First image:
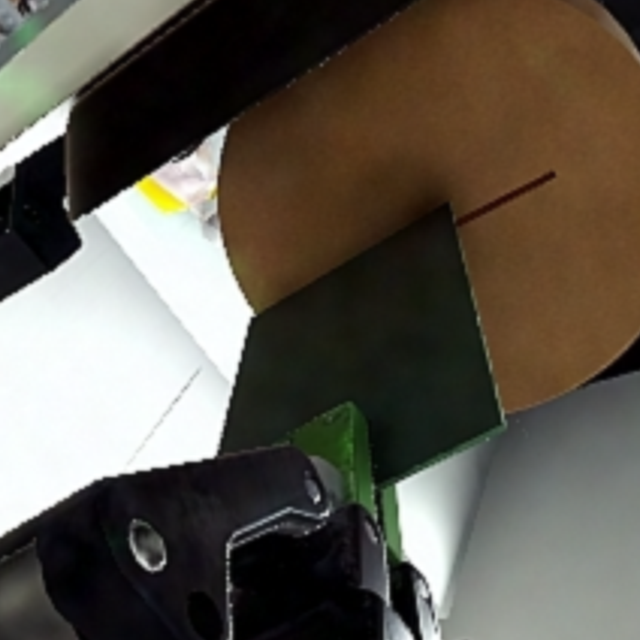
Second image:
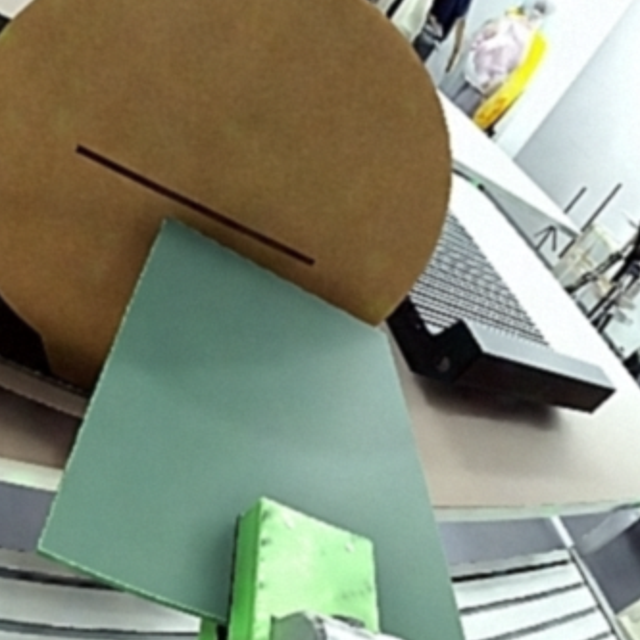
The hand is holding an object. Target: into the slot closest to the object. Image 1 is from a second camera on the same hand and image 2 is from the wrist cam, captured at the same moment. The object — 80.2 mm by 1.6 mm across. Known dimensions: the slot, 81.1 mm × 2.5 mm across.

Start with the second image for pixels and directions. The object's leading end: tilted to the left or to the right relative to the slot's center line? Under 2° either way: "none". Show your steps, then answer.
Leading end at (280, 280)
50 mm back along its center line: (281, 378)
If it were straight, that would be at (298, 399)
The difference has a component of 16.1 px to the left
At about 4.13 px/mm, that's 16.1 / 4.13 = 3.9 mm
Its tail end leans asin(3.9 / 50) = 4° that way, so its leading end points to the right
So: right
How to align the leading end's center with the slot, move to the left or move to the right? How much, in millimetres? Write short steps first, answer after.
Leading end at (280, 280), slot at (200, 208)
Gap along the axis ≈ 5.9 mm
Pushed straight in, it lands at (278, 269)
Its miss has a component of 74.8 px to the right
Scale that way ≈ 3.28 px/mm
Offset = 74.8 / 3.28 = 22.8 mm
So: left, 22.8 mm
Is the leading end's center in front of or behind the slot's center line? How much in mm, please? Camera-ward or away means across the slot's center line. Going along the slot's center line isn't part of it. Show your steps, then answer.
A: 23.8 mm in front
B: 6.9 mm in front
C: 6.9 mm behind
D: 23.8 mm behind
The second image: leading end at (280, 280), slot at (200, 208)
The first image: leading end at (346, 263), slot at (441, 231)
Let g be the gap along the axis, d the offset away from the second image's camera, and s the offset to the right in the second image
s ≈ 22.8 mm
In the second image it looks 20.8 mm out along the axis: 0.5 g + 0.86 d - 0.11 s = 20.8
In the first image it looks -28.8 mm across the axis (right is positive): -0.96 d - 0.26 s = -28.8
Solving: g = 5.6 mm, d = 23.8 mm
So: D
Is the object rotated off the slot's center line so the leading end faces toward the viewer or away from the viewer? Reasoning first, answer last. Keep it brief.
If it were straight, the object would be seen about 37° from end-on
It's seen about 28° from end-on
Its tail end leans 37 - 28 = 9° toward the viewer, so its leading end points away from the viewer
So: away
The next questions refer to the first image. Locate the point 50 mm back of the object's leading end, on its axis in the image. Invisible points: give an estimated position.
(342, 339)
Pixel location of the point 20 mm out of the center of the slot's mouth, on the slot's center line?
(435, 257)
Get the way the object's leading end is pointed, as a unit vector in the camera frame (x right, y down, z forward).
[0.00, -0.54, 0.84]
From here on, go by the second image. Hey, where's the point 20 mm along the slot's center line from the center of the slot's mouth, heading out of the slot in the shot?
(198, 246)
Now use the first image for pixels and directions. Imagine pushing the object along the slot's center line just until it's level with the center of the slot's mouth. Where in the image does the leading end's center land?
(349, 256)
